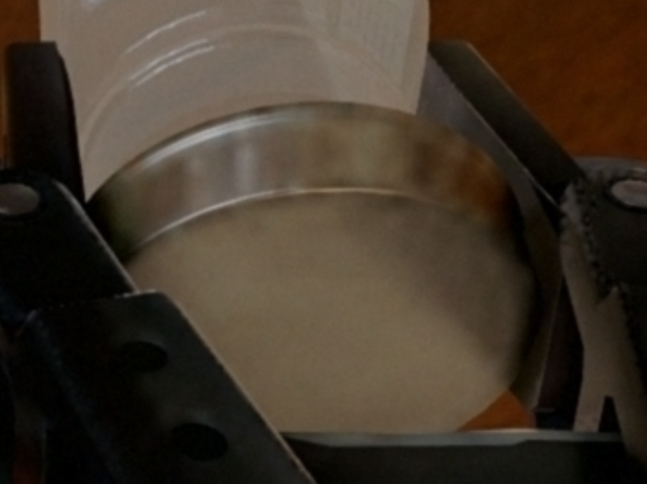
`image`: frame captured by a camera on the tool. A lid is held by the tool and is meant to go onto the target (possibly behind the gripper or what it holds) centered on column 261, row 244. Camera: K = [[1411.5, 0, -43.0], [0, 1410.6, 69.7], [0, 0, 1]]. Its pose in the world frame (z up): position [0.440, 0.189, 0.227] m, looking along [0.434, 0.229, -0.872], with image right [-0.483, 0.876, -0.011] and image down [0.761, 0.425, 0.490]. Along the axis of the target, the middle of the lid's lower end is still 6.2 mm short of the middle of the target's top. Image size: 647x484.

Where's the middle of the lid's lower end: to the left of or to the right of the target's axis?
Right
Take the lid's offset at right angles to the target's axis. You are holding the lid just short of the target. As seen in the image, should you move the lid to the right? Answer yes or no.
No
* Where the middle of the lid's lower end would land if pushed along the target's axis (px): [273, 227]
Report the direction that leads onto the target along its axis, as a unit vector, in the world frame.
[0.00, 0.00, -1.00]
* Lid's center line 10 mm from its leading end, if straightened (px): [305, 329]
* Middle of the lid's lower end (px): [285, 264]
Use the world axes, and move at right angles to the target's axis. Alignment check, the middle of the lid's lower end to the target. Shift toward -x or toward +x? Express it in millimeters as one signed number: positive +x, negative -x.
2.4
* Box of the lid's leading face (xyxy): [59, 96, 519, 399]
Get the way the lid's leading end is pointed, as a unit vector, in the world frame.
[-0.18, -0.10, -0.98]
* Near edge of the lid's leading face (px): [234, 106]
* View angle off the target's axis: 38°
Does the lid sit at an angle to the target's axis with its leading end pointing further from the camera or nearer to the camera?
Nearer
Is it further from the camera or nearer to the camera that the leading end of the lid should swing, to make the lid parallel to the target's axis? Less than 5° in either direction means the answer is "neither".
Further
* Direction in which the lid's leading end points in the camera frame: [0.01, -0.66, 0.75]
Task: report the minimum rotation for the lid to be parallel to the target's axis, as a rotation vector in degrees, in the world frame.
[6, -11, 0]
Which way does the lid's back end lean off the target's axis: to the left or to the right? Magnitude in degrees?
Left, 4°
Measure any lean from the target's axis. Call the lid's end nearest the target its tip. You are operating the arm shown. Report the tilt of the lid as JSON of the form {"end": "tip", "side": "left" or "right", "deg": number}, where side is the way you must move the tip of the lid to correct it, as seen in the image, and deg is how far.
{"end": "tip", "side": "left", "deg": 4}
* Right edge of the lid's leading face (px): [520, 214]
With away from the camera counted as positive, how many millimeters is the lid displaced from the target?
-1.7 mm
